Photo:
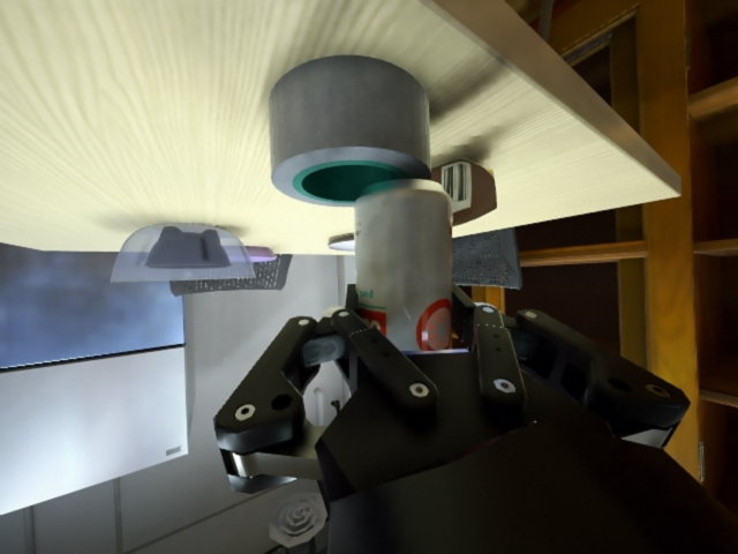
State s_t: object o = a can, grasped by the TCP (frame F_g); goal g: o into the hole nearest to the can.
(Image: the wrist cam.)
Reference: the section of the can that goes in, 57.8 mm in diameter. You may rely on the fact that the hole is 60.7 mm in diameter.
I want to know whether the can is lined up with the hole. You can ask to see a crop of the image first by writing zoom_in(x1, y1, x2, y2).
zoom_in(260, 40, 640, 420)
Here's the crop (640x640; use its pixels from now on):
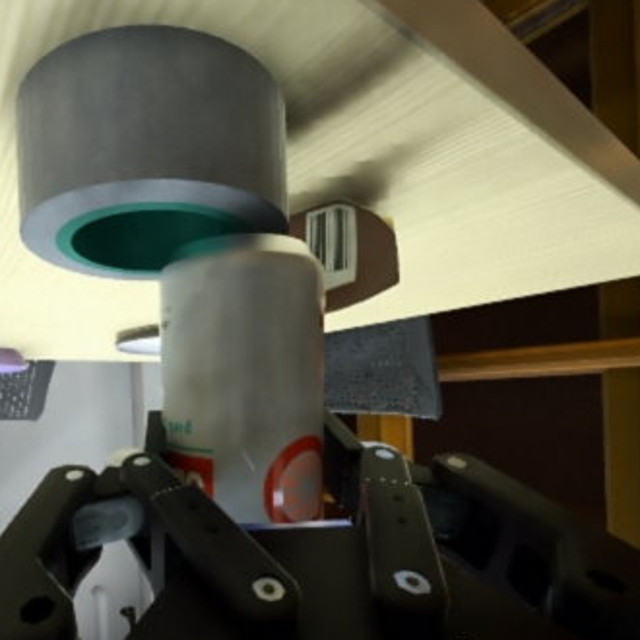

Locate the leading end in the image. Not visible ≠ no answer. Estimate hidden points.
[239, 251]

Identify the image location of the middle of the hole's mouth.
[157, 246]

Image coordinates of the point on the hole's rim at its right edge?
[241, 241]

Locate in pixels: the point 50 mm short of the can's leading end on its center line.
[240, 393]

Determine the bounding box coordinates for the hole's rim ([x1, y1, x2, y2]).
[70, 209, 240, 271]

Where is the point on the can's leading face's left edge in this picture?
[173, 253]

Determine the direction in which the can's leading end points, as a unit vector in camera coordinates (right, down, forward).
[-0.02, -1.00, -0.08]

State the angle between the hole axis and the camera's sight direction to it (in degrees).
71°

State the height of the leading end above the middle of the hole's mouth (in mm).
4 mm

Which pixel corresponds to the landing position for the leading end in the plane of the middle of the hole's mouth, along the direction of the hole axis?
[238, 239]

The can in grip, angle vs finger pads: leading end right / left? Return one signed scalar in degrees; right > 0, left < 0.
0

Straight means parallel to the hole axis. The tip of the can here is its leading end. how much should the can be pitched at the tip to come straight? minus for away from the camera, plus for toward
-4°

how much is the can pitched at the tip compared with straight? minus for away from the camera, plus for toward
+4°

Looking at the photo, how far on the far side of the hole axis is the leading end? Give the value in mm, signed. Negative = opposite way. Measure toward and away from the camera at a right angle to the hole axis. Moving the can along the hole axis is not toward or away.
-2

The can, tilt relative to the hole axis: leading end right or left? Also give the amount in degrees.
Right, 1°
